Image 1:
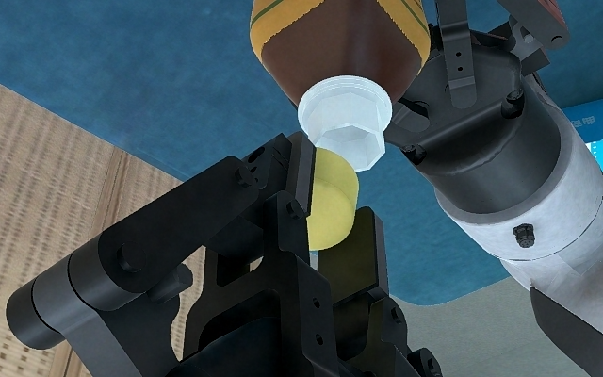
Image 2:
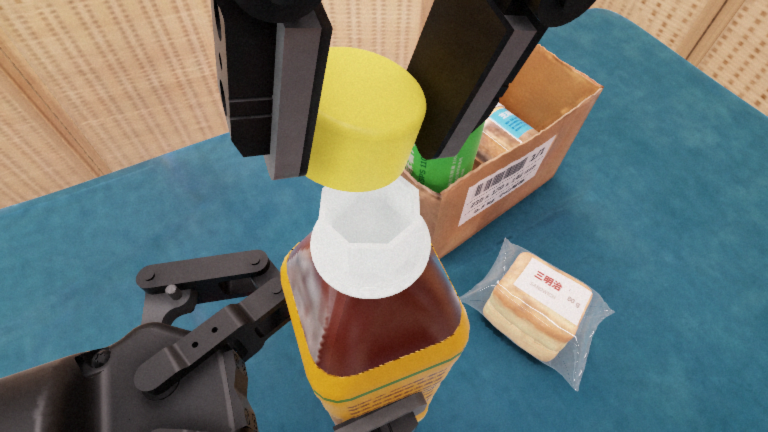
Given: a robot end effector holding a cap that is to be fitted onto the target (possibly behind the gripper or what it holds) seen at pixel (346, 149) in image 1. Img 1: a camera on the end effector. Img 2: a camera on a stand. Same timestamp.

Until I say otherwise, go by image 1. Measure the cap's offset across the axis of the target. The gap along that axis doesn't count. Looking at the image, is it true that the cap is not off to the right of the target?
Yes

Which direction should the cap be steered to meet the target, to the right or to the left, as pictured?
It should be steered to the right.

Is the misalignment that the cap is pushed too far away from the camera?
Yes

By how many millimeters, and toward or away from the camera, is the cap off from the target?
9 mm away from the camera.

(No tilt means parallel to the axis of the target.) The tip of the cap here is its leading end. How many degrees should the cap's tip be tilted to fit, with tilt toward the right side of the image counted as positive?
-8°

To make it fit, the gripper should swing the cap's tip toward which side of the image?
Left

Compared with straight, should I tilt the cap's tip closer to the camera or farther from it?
Closer to the camera.

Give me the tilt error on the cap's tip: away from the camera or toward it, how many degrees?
Away from the camera, 12°
